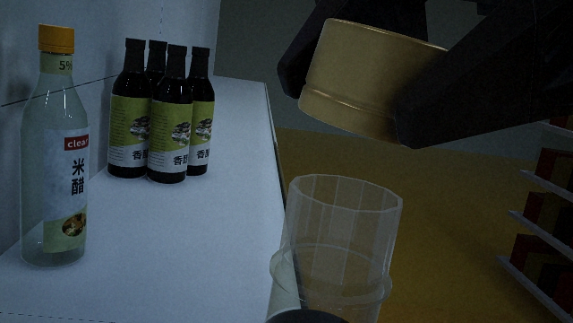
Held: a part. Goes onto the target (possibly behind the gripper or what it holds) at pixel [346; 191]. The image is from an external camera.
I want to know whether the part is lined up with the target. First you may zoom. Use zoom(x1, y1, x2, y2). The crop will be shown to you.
zoom(250, 10, 510, 270)
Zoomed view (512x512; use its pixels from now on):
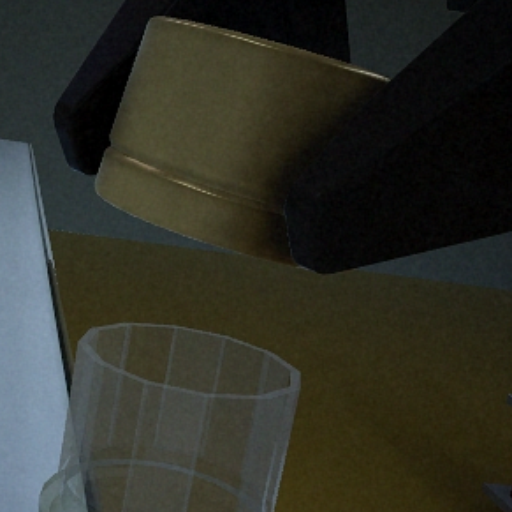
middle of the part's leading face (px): (223, 227)
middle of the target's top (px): (189, 356)
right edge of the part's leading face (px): (359, 269)
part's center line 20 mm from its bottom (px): (270, 83)
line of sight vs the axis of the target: 73°
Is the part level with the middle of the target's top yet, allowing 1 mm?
no
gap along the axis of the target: 19.3 mm
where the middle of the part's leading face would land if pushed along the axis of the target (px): (198, 360)
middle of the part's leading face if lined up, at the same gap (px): (214, 225)
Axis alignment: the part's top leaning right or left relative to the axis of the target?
right
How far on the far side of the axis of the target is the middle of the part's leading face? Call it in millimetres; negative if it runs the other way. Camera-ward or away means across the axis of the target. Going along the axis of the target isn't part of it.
-0.9
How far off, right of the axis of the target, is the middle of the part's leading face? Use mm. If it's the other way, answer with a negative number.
1.3
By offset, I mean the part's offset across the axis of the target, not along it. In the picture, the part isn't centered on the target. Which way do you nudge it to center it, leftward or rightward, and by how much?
Leftward, 1.3 mm
